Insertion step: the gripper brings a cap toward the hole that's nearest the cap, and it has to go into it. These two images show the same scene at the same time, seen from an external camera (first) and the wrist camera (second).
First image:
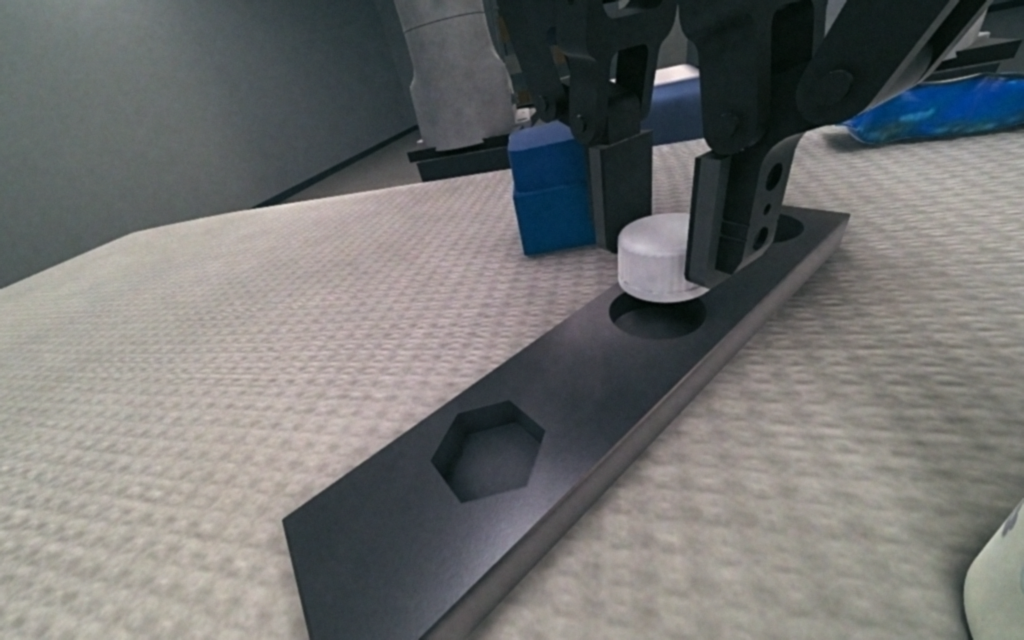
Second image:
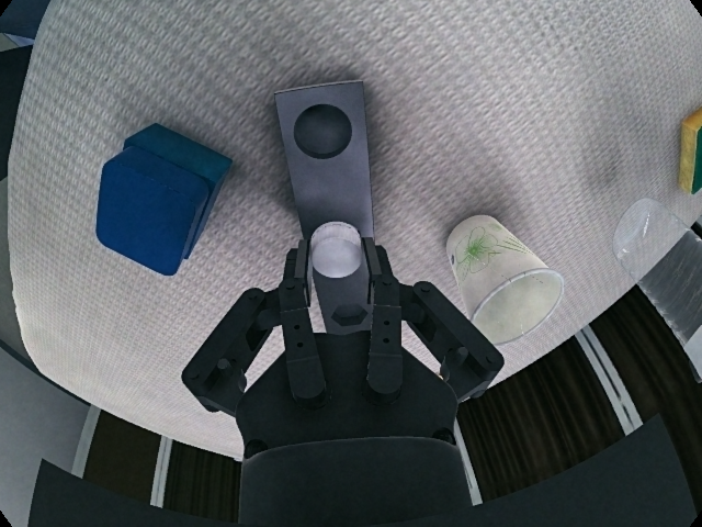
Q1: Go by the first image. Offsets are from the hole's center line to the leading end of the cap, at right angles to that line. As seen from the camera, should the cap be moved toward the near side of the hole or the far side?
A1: near
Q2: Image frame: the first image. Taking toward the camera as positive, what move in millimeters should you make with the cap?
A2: 6.9 mm
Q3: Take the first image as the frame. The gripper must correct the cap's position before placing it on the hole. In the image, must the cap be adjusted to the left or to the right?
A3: To the left
